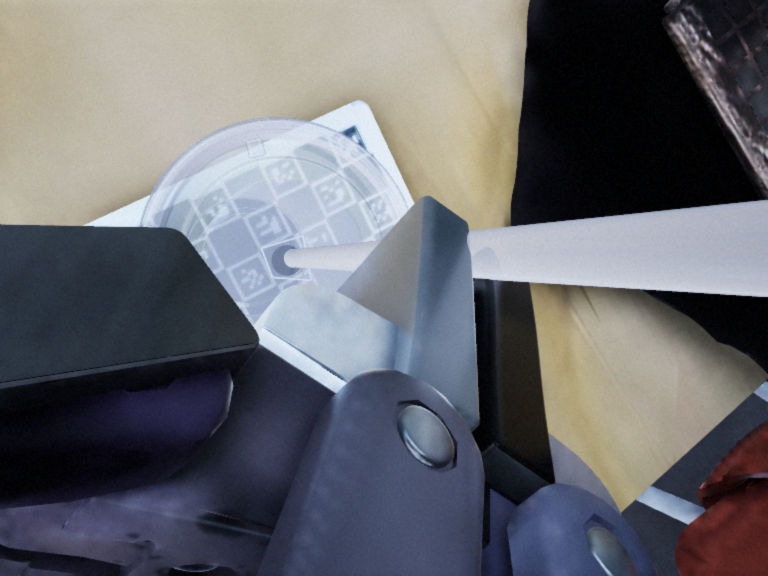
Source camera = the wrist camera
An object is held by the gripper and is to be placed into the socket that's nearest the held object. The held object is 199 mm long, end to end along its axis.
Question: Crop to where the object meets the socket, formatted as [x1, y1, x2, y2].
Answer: [240, 210, 340, 310]
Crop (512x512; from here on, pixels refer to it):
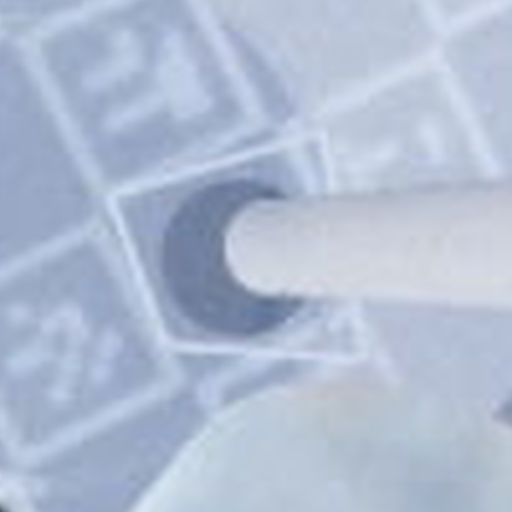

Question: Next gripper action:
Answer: Shift the object 2.7 mm right. Then guide it straight in.

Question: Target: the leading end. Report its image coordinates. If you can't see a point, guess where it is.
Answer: (272,247)

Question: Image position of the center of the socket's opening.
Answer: (263,253)

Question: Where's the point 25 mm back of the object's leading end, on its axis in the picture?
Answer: (339,245)

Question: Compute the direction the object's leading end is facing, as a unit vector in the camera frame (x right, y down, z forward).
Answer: [-0.28, -0.04, 0.96]

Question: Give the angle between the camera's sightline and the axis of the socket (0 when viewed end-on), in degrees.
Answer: 9

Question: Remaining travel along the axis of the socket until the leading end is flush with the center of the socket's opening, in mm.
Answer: Unclear when looking along the axis: roughly 6 to 31 mm. A side view would help.

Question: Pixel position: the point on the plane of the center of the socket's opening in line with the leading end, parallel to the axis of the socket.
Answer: (224,246)

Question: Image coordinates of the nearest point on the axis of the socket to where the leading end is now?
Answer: (315,255)
